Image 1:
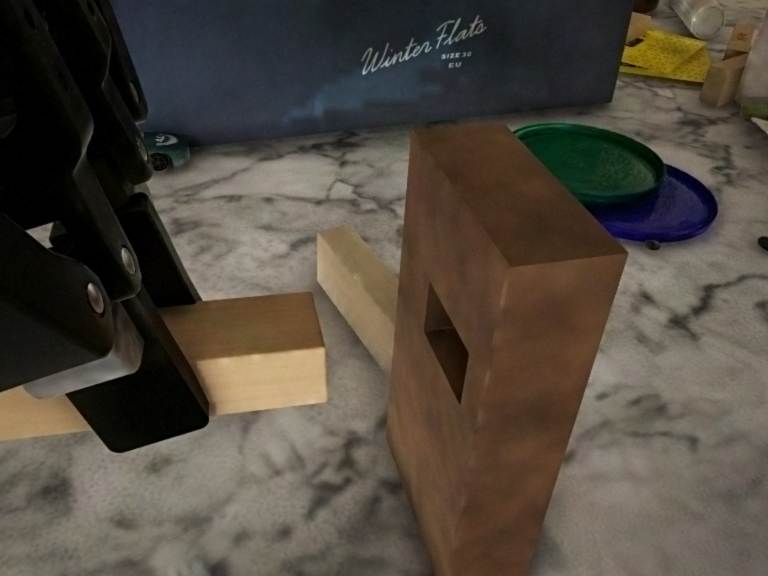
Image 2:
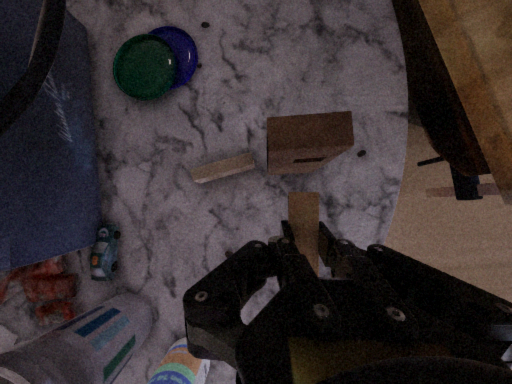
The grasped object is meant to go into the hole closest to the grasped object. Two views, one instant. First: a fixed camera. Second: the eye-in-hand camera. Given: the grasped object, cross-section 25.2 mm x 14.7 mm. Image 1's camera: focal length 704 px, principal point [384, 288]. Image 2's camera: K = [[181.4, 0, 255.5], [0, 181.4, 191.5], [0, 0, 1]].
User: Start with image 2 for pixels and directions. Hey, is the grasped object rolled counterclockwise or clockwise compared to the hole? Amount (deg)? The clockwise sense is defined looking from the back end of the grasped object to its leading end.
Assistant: 9° counterclockwise
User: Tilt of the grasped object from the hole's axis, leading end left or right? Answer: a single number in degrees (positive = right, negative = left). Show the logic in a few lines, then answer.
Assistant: Leading end at [303, 192]
50 mm back along its center line: [302, 249]
If it were straight, that would be at [307, 250]
The difference has a component of 4.4 px left
At about 1.19 px/mm, that's 4.4 / 1.19 = 3.7 mm
Its back end leans asin(3.7 / 50) = 4° that way, so its leading end points right
Answer: 4
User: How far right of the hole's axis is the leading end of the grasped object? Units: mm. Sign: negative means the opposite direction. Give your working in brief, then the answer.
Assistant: Leading end at [303, 192], hole at [308, 160]
Gap along the axis ≈ 28.0 mm
Pushed straight in, it lands at [300, 161]
Its miss has a component of 7.8 px left
Scale that way ≈ 1.17 px/mm
Offset = 7.8 / 1.17 = 6.7 mm
Answer: -6.7
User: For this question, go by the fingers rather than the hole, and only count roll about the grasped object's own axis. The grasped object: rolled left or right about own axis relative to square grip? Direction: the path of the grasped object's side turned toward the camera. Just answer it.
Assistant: left
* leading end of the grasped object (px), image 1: [319, 344]
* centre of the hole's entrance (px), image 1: [444, 341]
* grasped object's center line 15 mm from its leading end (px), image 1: [253, 351]
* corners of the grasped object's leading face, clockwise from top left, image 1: [312, 290], [325, 347], [328, 403], [314, 341]
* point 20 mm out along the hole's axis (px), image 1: [360, 353]
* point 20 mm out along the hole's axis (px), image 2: [310, 182]
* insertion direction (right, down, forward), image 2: [-0.05, -1.00, 0.06]
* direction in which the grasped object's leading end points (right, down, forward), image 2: [0.02, -1.00, 0.04]
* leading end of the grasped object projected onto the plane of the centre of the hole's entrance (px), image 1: [434, 327]
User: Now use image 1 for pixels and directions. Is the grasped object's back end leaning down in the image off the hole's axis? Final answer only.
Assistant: no
